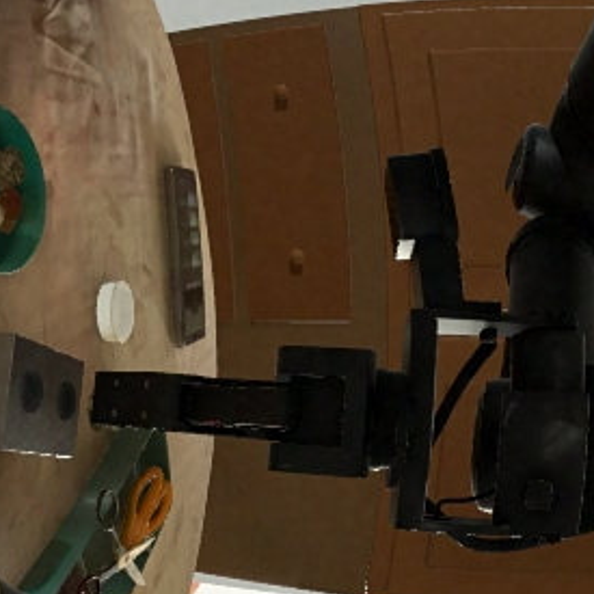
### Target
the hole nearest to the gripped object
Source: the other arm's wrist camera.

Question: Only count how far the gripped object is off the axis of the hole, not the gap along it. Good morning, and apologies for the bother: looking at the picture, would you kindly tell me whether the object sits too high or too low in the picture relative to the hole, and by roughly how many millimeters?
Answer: Too low, by 5 mm
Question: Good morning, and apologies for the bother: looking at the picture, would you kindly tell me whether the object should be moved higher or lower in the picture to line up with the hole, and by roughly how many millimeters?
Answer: Higher, by 5 mm
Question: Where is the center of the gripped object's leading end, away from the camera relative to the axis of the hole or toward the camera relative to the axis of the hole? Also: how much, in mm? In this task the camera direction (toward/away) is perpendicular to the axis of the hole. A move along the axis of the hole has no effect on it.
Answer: Hard to tell from this view: probably between 5 mm toward and 6 mm away. I'd look again from closer, or from another side.
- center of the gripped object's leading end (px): (94, 412)
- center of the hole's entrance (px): (66, 400)
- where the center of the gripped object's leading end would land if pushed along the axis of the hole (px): (65, 410)
